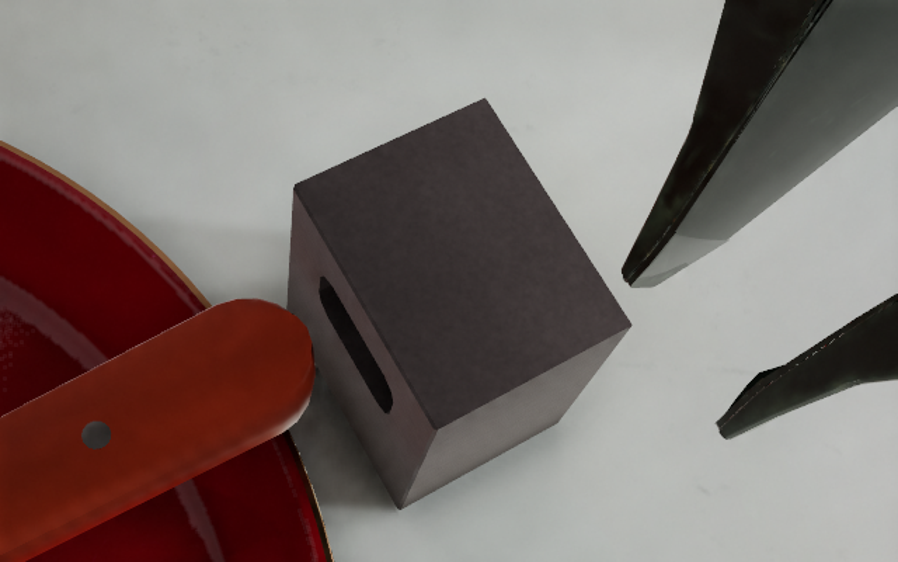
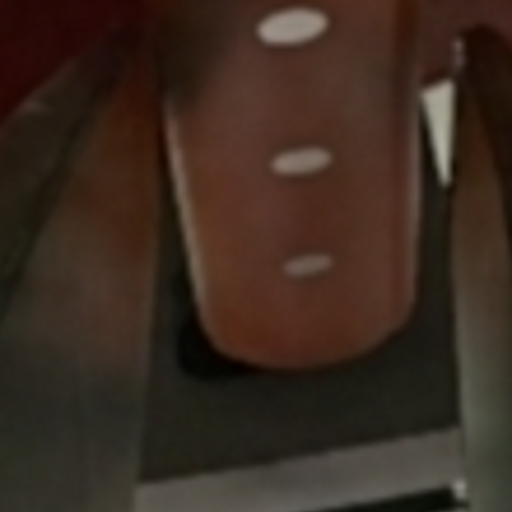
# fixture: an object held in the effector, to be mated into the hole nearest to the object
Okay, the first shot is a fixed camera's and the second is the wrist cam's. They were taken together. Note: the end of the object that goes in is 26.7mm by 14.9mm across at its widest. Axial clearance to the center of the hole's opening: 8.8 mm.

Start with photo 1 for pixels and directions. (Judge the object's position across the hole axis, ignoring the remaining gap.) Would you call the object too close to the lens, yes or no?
Yes
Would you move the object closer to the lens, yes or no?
No
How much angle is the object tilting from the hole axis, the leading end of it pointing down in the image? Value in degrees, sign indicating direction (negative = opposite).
-1
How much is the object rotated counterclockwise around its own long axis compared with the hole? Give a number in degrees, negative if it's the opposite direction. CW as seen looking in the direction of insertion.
-2
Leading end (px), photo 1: (305,340)
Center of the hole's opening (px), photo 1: (354,345)
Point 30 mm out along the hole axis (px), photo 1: (217,414)
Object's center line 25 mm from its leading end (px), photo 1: (188,399)
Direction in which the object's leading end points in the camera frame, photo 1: [0.85, -0.44, 0.30]
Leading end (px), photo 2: (306,312)
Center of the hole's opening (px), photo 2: (271,309)
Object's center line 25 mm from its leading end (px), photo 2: (302,252)
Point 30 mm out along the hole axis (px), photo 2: (263,238)
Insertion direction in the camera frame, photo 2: [-0.01, 0.49, 0.87]
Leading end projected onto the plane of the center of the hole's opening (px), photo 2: (307,330)
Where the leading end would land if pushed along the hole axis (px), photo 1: (345,320)
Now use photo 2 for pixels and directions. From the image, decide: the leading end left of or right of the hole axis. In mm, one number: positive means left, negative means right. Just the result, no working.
-4.7
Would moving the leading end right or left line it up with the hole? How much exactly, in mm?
4.7 mm left
